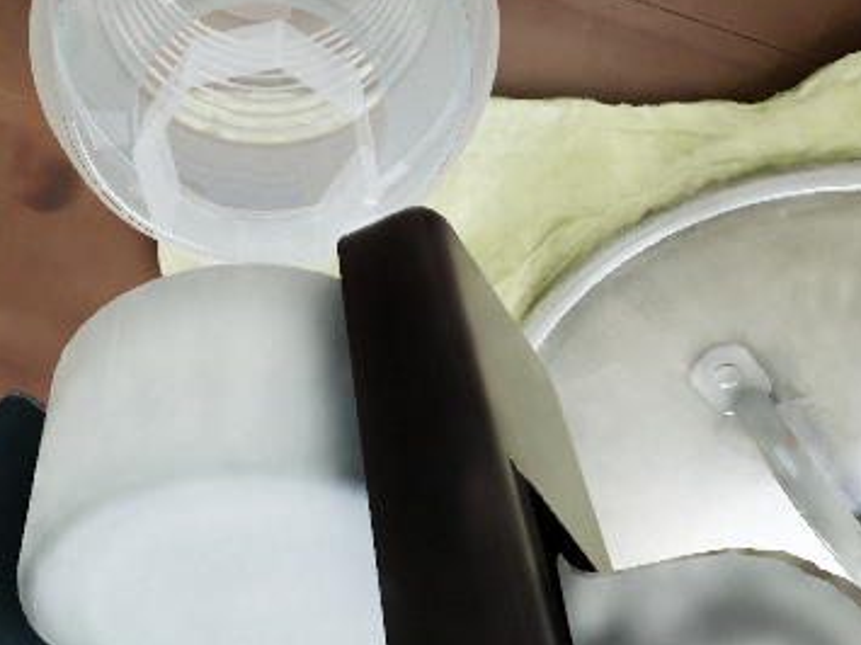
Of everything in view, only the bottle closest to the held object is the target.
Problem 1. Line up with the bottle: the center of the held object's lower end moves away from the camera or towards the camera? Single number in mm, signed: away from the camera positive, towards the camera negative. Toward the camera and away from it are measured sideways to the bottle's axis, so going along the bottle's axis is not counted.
-8
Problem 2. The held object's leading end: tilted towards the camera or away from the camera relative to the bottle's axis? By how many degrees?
13° towards
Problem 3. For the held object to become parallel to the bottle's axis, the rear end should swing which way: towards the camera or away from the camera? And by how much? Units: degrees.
13° towards
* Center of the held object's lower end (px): [251, 412]
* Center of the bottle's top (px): [259, 173]
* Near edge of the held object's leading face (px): [257, 259]
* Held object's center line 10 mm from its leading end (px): [249, 524]
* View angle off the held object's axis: 48°
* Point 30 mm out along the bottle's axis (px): [253, 330]
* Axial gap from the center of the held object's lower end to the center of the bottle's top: 29 mm
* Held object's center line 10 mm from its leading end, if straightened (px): [248, 500]
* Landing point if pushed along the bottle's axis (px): [257, 244]
